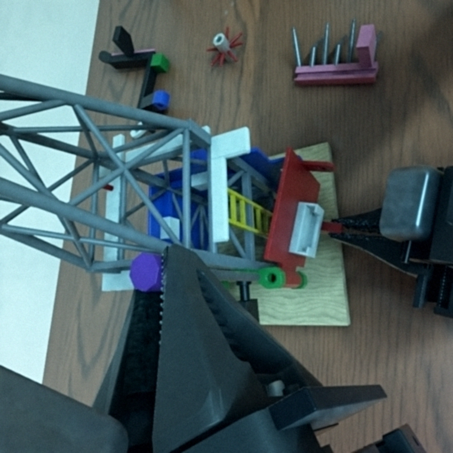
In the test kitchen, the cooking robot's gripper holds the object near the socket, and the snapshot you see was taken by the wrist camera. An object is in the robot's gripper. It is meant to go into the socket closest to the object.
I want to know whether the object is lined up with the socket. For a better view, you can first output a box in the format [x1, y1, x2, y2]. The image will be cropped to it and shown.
[200, 220, 300, 320]
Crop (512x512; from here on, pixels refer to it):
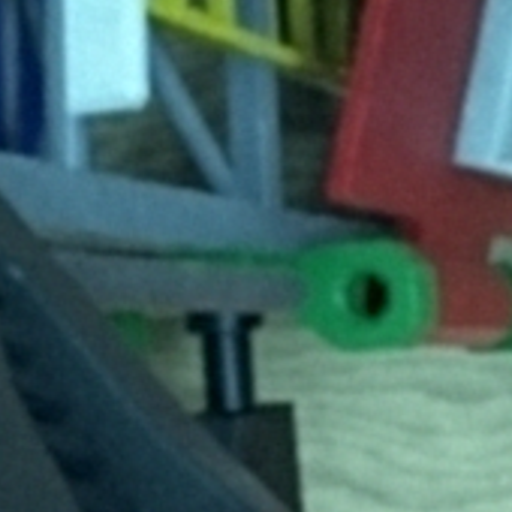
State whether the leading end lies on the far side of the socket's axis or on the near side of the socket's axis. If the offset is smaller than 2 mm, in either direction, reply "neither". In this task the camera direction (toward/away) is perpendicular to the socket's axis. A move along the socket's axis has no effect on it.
far side
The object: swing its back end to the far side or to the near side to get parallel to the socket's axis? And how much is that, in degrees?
1° to the far side
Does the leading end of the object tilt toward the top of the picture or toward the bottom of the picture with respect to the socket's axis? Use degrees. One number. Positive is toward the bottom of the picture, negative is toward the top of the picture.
-1
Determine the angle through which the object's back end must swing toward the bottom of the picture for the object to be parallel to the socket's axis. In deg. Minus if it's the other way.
-1
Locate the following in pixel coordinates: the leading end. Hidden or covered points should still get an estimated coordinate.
(303, 291)
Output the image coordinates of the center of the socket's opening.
(362, 295)
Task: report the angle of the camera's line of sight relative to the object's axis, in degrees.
23
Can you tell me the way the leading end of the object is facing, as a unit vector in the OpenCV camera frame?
[0.48, 0.15, 0.87]
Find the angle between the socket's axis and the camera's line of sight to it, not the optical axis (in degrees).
21
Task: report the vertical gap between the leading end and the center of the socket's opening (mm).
11.4
